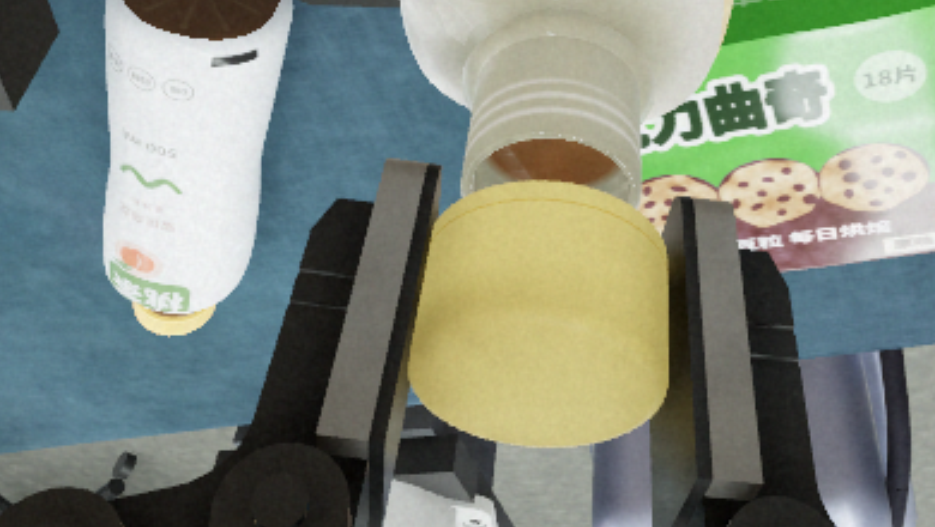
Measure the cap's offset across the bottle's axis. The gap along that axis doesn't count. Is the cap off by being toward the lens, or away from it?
Toward the lens, 5.0 mm.
